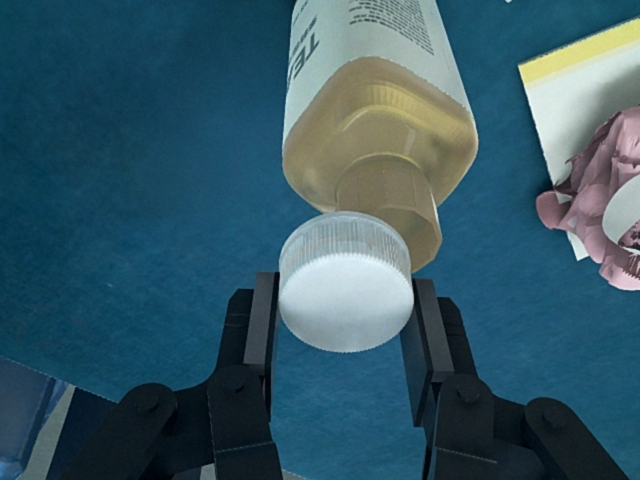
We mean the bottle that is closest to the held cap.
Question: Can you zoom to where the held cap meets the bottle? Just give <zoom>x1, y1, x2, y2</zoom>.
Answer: <zoom>200, 90, 540, 430</zoom>
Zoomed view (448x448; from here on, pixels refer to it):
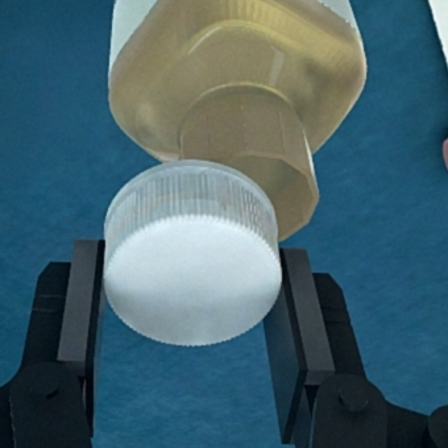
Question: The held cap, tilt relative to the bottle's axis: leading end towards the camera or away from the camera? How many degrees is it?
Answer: 8.6° away
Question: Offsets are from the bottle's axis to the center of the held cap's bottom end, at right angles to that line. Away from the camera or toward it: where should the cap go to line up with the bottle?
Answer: Away from it
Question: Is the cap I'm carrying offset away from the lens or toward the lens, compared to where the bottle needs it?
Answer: It's offset toward the lens.
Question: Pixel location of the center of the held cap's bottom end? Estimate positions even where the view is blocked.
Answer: (190, 230)
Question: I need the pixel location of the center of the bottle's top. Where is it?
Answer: (248, 202)
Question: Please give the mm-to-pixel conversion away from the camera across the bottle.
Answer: 3.0
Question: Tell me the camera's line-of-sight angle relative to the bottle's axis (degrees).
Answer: 45.8
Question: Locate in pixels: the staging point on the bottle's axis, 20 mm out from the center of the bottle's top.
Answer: (256, 269)
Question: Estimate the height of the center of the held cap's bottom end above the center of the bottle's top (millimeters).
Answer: 9.5
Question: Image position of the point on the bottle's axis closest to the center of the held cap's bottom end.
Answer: (252, 233)
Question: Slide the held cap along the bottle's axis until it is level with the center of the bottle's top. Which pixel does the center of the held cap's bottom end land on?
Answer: (188, 199)
